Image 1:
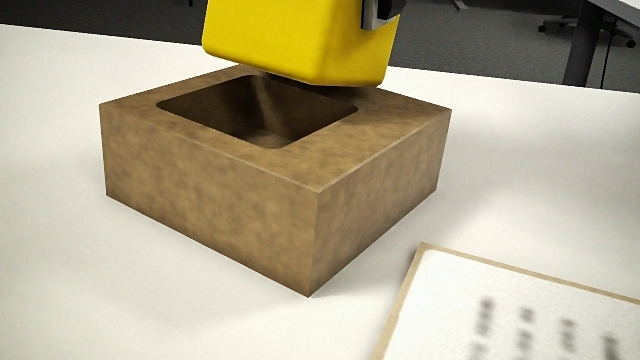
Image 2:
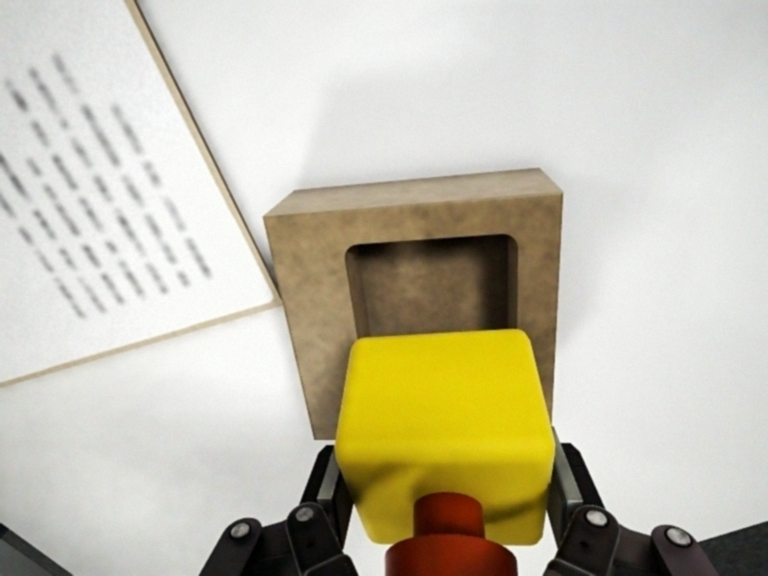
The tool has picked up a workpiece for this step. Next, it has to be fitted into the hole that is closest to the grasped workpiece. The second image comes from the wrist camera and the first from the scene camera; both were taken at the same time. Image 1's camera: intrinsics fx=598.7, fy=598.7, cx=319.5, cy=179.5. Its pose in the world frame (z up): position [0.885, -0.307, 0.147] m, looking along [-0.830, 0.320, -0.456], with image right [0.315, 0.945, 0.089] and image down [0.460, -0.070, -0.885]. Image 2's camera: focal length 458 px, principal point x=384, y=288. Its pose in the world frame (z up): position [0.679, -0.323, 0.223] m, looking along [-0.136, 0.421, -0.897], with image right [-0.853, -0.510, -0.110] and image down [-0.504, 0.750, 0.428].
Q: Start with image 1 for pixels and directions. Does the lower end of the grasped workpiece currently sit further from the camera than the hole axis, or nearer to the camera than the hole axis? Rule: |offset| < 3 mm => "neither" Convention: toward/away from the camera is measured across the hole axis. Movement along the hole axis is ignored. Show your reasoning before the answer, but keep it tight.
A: Image 1: leading end at x=294, y=72, hole at x=260, y=106
Image 2: leading end at x=442, y=383, hole at x=433, y=316
Let g be the gap along the axis, d the offset away from image 1's camera, and s the offset to the right in image 1
s ≈ 15.1 mm
In image 1 it looks 17.9 mm out along the axis: 0.94 g + 0.35 d - 0.01 s = 17.9
In image 2 it looks 4.7 mm across the axis (right is positive): 0.67 d - 0.75 s = 4.7
Solving: g = 10.3 mm, d = 23.9 mm
Answer: Further
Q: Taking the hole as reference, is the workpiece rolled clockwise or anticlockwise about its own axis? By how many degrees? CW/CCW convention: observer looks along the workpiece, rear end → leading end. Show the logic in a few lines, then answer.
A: Across its leading end, its midline runs from x=243, y=57 to x=350, y=88
Matched to the hole, that would run from x=243, y=58 to x=350, y=88
So it's rolled about 1° anticlockwise
Answer: Anticlockwise, 1°
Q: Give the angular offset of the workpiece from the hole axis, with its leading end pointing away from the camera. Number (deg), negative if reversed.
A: -12
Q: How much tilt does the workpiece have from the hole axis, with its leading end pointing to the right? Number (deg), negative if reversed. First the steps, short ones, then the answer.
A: Leading end at x=294, y=72
30 mm back along its center line: x=306, y=11
If it were straight, that would be at x=298, y=11
The difference has a component of 8.5 px to the right
At about 2.08 px/mm, that's 8.5 / 2.08 = 4.1 mm
Its rear end leans asin(4.1 / 30) = 8° that way, so its leading end points to the left
Answer: -8
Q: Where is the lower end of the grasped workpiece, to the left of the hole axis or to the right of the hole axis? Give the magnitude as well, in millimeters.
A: Right, 15.1 mm
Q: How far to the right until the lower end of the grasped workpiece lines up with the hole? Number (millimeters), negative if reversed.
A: -15.1
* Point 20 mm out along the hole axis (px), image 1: x=262, y=65
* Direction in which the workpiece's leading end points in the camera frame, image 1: [-0.21, 0.94, 0.25]
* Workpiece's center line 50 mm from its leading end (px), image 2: x=447, y=494
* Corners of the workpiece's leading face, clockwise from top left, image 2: x=356, y=335, x=521, y=325, x=517, y=424, x=381, y=428
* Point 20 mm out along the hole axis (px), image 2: x=433, y=340
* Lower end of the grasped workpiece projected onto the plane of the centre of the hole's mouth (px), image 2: x=442, y=369
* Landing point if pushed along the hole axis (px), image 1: x=292, y=91
